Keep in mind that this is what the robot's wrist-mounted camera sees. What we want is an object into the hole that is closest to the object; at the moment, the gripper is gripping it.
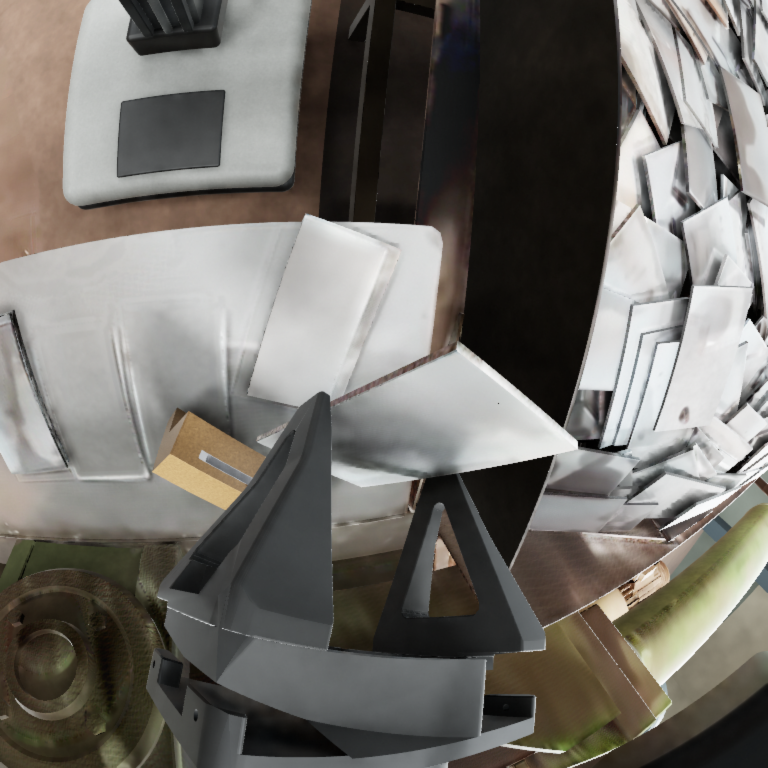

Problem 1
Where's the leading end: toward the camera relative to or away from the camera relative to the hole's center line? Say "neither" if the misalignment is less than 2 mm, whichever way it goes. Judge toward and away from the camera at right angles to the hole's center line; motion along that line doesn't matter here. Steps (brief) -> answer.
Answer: Leading end at (313, 464), hole at (257, 485)
Gap along the axis ≈ 36.1 mm
Pushed straight in, it lands at (272, 483)
Its miss has a component of 14.3 px away from the camera
Scale that way ≈ 1.49 px/mm
Offset = 14.3 / 1.49 = 9.6 mm
Answer: Away
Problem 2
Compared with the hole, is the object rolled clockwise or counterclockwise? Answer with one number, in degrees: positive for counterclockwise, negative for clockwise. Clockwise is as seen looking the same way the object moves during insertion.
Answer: 3
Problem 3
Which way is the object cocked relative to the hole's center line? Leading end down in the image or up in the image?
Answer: Up
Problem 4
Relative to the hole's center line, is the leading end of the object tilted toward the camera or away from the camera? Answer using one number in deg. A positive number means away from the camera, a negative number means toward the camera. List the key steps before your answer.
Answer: If it were straight, the object would be seen about 44° from end-on
It's seen about 29° from end-on
Its back end leans 44 - 29 = 15° toward the camera, so its leading end points away from the camera
Answer: 15
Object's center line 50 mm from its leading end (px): (377, 448)
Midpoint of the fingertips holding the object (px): (385, 439)
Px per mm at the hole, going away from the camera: 1.5
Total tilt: 16°
